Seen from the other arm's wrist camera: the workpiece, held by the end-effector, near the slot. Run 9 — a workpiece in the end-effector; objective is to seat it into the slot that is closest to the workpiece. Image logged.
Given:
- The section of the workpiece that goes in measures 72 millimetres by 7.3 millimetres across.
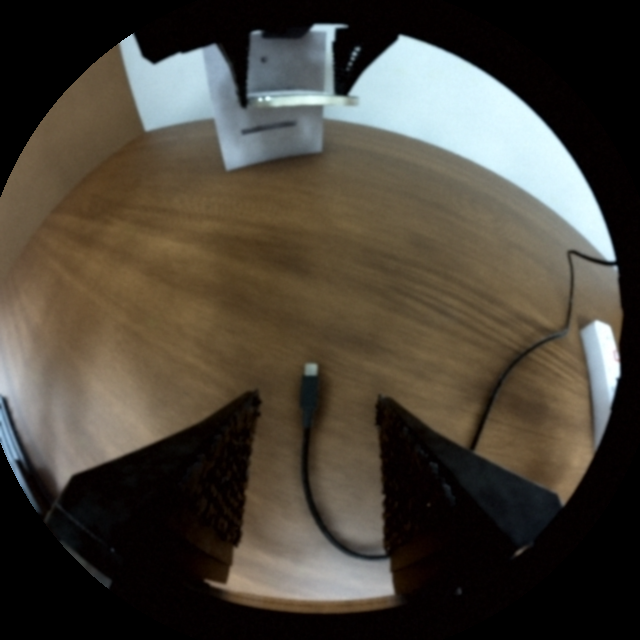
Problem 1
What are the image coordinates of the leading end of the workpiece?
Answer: (265, 94)
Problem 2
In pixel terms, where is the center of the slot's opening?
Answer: (266, 94)
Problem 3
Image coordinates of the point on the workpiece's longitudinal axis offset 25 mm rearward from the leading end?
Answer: (269, 94)
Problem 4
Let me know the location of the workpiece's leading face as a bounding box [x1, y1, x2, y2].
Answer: [238, 89, 291, 100]
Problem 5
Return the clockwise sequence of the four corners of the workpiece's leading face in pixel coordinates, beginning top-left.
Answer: (238, 94), (291, 89), (291, 94), (238, 100)
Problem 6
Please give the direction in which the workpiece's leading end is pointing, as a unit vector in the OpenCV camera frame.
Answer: [-0.37, -0.79, 0.49]
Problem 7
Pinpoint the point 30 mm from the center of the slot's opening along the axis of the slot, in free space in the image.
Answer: (271, 96)
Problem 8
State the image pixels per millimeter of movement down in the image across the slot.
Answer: 0.7
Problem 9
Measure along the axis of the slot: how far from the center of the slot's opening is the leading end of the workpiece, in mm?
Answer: Can't tell exactly from nearly end-on: probably 0 to 28 mm. A side view would settle it.
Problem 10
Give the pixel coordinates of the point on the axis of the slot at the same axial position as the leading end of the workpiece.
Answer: (266, 94)
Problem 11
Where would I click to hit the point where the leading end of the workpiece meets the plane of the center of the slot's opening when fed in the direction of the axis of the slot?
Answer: (265, 94)
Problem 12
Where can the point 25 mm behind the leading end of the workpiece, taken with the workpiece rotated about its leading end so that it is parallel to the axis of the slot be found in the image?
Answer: (269, 96)
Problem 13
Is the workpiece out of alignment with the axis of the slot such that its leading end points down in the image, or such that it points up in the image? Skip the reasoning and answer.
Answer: down
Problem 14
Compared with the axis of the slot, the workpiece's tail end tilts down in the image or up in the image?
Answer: up
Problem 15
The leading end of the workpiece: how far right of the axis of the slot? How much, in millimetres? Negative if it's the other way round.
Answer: -2
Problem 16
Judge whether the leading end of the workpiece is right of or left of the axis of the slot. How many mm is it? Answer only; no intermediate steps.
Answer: 2 mm left
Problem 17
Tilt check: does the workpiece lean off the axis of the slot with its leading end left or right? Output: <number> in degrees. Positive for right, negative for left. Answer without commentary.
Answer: -1
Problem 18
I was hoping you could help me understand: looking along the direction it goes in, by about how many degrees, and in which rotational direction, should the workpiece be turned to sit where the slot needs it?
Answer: 3° counterclockwise
